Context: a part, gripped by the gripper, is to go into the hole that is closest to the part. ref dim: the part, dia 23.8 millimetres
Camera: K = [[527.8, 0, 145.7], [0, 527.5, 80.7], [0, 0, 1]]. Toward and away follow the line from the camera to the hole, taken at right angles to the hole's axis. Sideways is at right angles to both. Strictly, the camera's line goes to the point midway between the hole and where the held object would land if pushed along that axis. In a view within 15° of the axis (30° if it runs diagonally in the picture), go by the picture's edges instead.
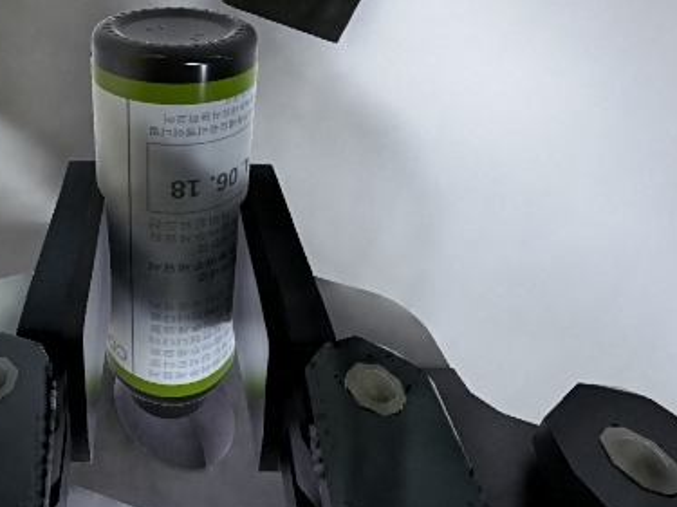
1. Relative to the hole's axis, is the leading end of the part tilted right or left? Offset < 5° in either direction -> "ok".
Right
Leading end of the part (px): (168, 378)
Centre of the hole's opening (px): (174, 401)
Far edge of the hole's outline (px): (196, 358)
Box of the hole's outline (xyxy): [114, 345, 234, 469]
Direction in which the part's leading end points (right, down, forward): [0.00, 0.93, 0.38]
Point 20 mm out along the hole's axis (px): (212, 330)
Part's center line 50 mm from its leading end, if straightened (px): (277, 166)
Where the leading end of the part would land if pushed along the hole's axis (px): (159, 396)
